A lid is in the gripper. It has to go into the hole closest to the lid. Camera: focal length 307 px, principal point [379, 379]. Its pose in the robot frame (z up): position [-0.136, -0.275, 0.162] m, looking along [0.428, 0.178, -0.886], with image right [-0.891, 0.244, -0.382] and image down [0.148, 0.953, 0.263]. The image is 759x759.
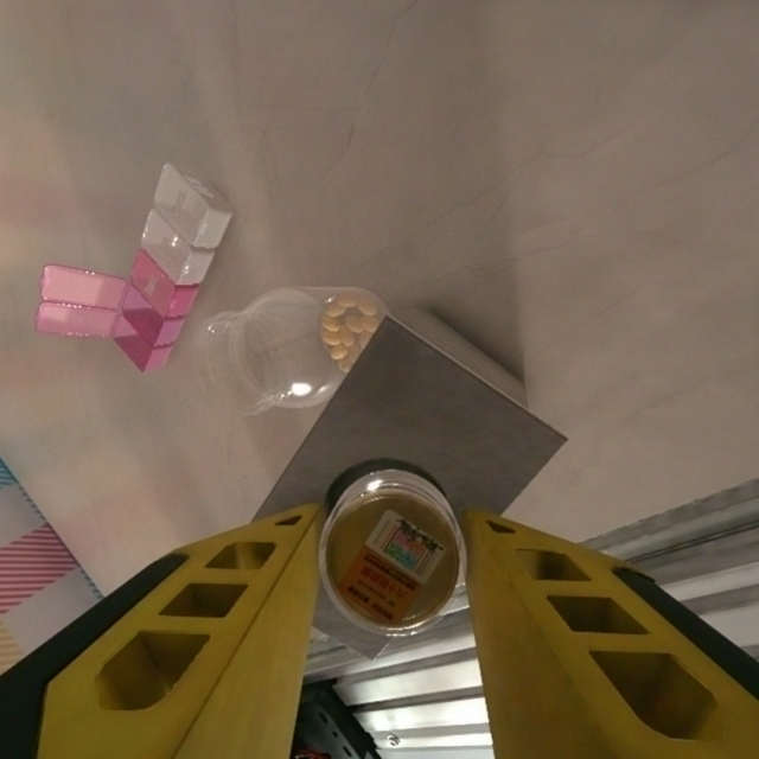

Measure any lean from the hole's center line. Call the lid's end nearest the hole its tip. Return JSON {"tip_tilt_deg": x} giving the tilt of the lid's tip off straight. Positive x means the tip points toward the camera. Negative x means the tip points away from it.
{"tip_tilt_deg": -16}
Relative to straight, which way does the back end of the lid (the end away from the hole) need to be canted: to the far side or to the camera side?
Far side
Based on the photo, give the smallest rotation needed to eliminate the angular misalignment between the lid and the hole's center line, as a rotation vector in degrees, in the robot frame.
[-15, 3, -5]
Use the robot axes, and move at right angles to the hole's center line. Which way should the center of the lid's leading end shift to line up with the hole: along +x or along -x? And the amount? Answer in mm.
+x, 2.1 mm
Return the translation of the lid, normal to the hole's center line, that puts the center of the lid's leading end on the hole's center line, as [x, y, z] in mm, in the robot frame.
[2.1, -0.8, 0.8]
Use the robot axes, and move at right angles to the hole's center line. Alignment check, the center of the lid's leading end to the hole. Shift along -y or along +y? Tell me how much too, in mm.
-y, 0.8 mm
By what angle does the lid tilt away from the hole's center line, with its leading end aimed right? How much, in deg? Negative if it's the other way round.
1
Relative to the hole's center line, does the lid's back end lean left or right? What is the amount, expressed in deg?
left, 1°
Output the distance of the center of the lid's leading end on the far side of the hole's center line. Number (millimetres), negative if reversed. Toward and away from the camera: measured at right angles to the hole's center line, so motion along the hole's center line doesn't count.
0.2
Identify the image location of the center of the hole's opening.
[385, 517]
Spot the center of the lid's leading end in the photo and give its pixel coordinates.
[392, 534]
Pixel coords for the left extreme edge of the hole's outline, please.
[321, 514]
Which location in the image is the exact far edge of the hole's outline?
[384, 571]
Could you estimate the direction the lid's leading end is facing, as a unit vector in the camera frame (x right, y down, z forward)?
[0.07, 0.06, 1.00]
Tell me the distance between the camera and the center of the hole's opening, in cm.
11.1 cm
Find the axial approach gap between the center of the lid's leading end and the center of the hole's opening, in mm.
7.4 mm
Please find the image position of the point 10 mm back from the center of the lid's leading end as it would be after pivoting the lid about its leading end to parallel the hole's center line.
[392, 559]
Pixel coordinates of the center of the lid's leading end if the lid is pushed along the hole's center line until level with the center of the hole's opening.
[392, 518]
